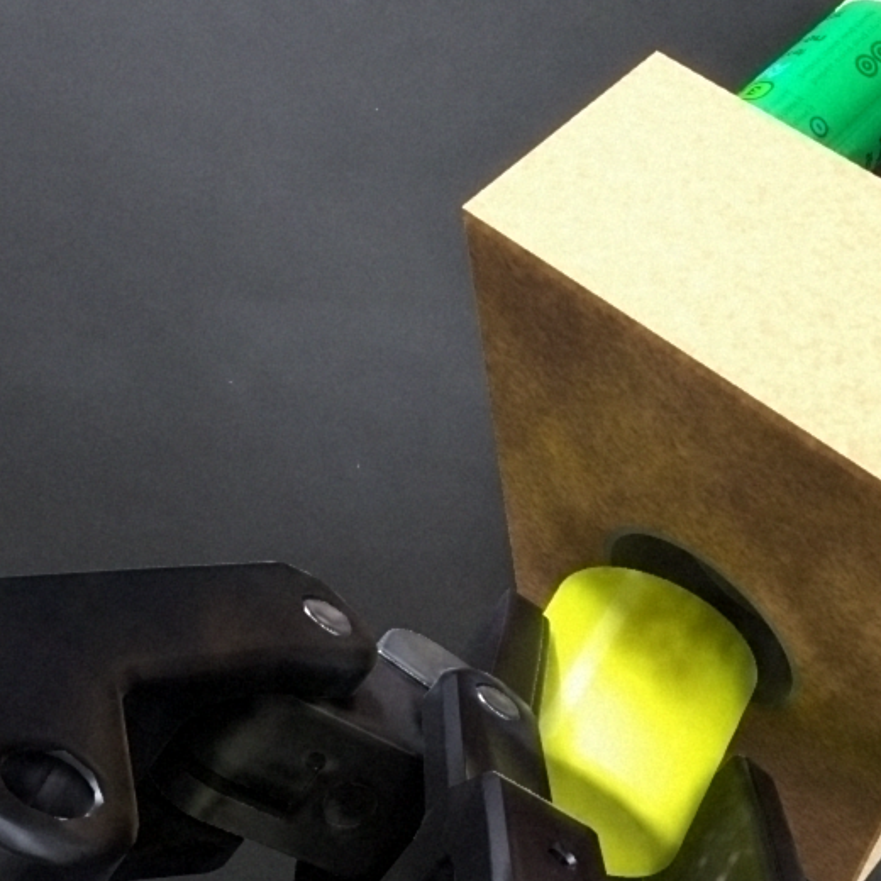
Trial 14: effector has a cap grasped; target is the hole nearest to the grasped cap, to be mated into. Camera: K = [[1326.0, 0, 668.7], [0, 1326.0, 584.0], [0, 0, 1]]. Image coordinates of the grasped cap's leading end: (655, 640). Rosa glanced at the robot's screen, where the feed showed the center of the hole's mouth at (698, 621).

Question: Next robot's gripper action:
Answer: Tilt the cap's rear end 13 degrees to the left and 10 degrees further from the camera, pivoting on its leading end. Move the cap 2.6 mm to the right and 5.2 mm nearer to the camera. Then slide it straight in.
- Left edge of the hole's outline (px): (613, 543)
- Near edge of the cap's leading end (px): (692, 592)
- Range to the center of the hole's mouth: 18.2 cm
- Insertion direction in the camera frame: [0.63, -0.67, 0.40]
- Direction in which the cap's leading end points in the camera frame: [0.40, -0.74, 0.55]
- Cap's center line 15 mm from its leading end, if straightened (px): (585, 716)
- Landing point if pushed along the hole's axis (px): (675, 619)
